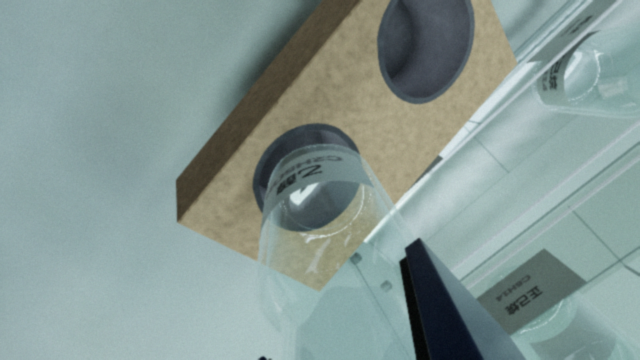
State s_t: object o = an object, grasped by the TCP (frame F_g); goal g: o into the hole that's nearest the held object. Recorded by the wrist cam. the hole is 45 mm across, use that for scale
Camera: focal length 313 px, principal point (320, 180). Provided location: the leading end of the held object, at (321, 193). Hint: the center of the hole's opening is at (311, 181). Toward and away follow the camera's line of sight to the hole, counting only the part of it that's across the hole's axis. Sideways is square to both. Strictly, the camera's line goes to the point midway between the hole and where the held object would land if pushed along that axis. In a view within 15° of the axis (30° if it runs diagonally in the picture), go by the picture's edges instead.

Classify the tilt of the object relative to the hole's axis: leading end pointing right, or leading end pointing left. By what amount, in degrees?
Right, 14°
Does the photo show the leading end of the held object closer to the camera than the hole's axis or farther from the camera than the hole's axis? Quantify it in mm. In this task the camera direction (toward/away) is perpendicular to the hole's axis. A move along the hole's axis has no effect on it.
Farther, 1 mm
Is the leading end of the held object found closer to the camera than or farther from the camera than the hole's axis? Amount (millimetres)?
Farther, 1 mm
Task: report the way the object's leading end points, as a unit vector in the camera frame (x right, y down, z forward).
[-0.10, -0.43, 0.90]
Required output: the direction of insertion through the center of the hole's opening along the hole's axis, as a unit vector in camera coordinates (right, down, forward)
[-0.39, -0.39, 0.83]
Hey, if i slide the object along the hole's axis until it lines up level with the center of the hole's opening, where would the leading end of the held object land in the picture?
(311, 182)
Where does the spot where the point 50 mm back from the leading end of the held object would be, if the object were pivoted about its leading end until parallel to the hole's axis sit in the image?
(395, 272)
